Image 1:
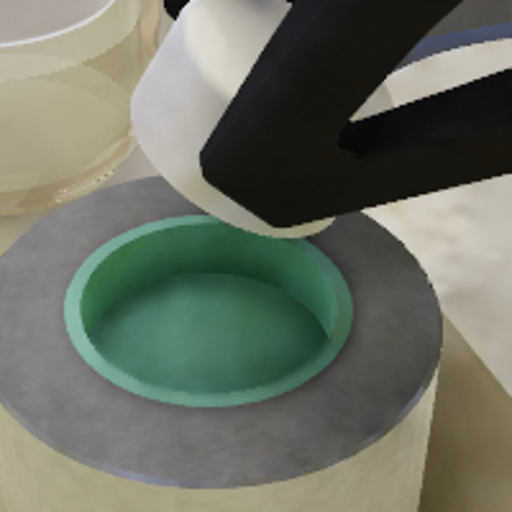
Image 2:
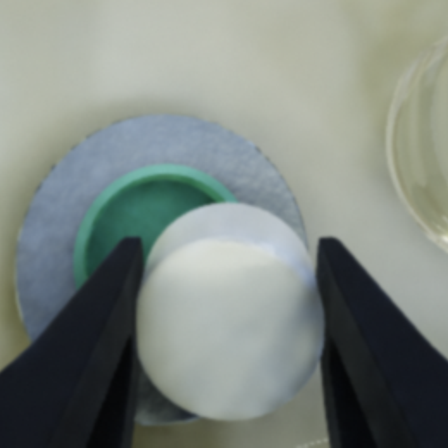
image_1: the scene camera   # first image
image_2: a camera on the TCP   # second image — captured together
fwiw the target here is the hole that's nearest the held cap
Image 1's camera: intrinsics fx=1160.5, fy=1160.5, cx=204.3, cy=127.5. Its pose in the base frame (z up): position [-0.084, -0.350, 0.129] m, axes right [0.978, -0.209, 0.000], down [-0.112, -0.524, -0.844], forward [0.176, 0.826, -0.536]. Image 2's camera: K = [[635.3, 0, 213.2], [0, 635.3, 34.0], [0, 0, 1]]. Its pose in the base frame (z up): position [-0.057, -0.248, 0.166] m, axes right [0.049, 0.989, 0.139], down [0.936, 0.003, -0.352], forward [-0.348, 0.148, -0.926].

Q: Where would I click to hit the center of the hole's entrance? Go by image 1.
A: (208, 300)

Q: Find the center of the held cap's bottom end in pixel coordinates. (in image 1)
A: (237, 148)

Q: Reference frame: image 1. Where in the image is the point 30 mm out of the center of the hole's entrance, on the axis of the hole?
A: (208, 100)

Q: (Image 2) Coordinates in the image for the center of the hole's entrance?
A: (166, 256)

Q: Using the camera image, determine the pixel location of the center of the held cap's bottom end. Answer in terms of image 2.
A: (229, 286)

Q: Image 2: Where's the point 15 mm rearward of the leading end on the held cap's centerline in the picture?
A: (228, 332)

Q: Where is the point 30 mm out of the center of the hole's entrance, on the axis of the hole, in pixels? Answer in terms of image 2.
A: (179, 250)

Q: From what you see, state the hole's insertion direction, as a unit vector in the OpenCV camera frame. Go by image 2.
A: [-0.14, 0.35, 0.93]

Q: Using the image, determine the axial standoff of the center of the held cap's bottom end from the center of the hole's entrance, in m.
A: 0.016 m

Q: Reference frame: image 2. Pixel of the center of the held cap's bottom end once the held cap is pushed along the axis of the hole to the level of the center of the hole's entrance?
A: (216, 285)

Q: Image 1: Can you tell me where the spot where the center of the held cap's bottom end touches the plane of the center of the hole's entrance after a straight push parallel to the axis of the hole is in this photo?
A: (236, 248)

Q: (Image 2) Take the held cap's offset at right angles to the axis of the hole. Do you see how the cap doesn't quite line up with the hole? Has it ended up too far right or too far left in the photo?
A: It's ended up too far right.

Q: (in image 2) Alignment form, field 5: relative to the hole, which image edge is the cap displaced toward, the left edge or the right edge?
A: Right edge

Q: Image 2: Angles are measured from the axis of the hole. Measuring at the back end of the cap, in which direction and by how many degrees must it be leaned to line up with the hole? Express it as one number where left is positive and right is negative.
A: -8.9°

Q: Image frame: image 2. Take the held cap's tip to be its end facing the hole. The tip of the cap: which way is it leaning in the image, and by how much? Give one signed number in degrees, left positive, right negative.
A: -8.9°

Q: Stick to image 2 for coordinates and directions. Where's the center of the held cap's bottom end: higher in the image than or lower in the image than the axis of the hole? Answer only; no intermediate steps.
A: lower

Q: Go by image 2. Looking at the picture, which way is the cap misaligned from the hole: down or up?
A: Down

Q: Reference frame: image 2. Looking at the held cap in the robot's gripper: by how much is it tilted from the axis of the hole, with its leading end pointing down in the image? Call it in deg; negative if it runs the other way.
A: -25.0

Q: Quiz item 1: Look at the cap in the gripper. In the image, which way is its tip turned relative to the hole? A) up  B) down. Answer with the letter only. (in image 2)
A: A
